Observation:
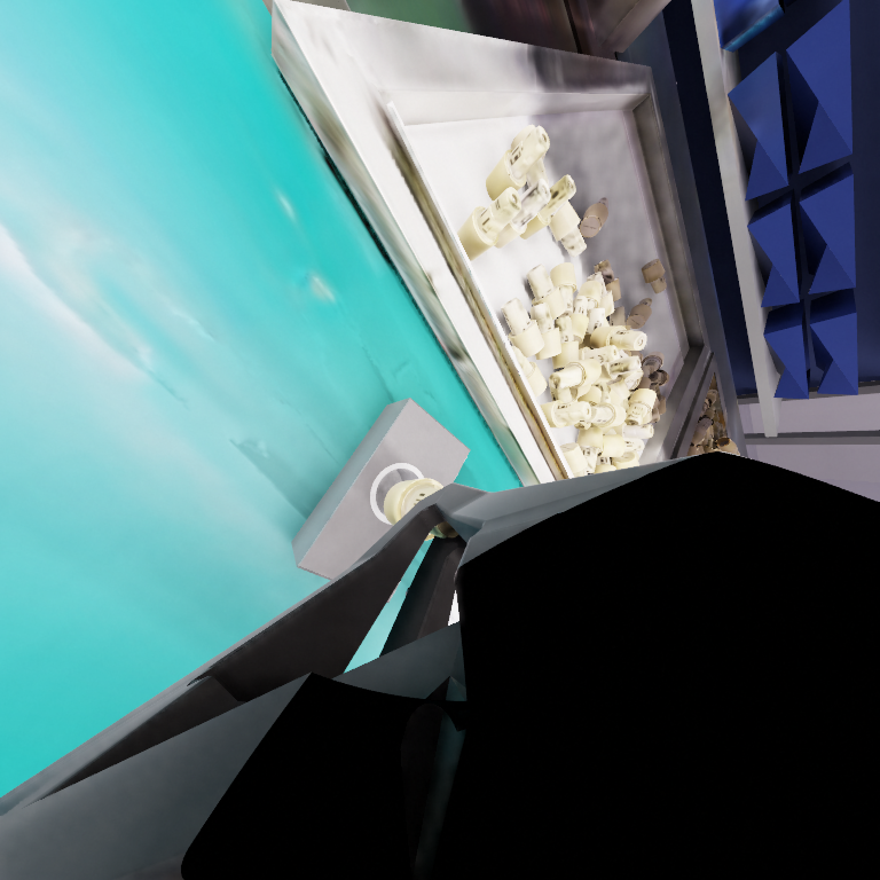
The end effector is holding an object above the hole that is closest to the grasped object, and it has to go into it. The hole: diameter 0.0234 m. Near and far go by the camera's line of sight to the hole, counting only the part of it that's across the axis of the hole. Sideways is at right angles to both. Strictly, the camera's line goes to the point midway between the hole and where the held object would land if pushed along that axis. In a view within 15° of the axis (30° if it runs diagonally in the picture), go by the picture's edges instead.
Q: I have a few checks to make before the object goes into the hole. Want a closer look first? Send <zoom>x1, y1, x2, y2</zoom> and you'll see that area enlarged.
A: <zoom>330, 460, 450, 580</zoom>
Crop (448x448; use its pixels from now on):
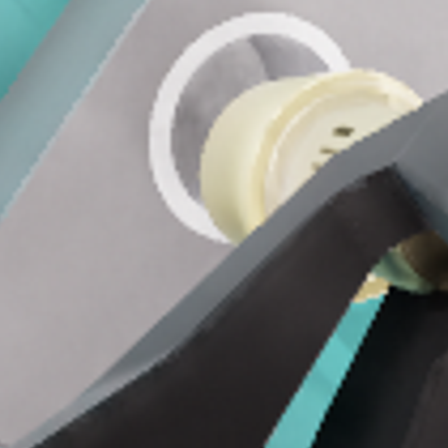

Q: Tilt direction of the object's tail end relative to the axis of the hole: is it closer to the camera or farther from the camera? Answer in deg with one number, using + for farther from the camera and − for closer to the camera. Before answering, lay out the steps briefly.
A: Leading end at (282, 166)
10 mm back along its center line: (316, 175)
If it were straight, that would be at (322, 184)
The difference has a component of 8.6 px closer to the camera
At about 8.03 px/mm, that's 8.6 / 8.03 = 1.1 mm
Its tail end leans asin(1.1 / 10) = 6° that way, so its leading end points farther from the camera
=> -6
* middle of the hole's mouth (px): (260, 127)
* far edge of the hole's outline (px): (335, 159)
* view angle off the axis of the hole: 26°
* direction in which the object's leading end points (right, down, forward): [-0.48, 0.12, 0.87]
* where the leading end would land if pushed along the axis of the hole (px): (252, 153)
